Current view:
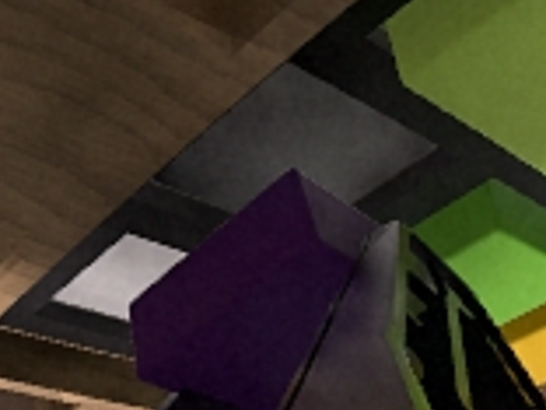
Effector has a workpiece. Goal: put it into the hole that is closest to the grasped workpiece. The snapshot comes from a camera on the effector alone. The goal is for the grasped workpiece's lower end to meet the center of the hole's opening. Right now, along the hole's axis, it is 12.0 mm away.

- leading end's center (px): [284, 280]
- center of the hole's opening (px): [296, 177]
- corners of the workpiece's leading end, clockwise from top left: [125, 302], [291, 162], [434, 258], [280, 367]
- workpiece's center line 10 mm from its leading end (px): [303, 348]
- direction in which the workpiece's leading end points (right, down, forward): [-0.21, -0.71, 0.68]
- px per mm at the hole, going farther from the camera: 4.6
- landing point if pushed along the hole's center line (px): [275, 198]
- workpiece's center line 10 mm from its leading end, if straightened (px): [293, 357]

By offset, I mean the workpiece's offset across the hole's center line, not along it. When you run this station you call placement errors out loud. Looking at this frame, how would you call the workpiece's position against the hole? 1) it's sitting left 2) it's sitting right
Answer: 1

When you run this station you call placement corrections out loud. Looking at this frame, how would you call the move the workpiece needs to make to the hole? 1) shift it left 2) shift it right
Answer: 2

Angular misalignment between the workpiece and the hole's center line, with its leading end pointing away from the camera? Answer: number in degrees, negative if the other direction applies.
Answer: 10

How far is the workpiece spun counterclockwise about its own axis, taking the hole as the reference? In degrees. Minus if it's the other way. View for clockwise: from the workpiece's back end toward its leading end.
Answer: -7

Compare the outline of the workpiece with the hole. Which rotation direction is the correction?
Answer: Counterclockwise

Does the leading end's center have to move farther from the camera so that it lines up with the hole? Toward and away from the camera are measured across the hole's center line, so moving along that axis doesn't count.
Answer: no

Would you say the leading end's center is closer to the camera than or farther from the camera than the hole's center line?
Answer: farther

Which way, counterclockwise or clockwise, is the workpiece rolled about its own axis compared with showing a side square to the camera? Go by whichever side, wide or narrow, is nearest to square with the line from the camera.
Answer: counterclockwise

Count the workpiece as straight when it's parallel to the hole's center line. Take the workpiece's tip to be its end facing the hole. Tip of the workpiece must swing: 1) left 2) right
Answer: 2

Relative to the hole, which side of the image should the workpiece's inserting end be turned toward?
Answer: Right
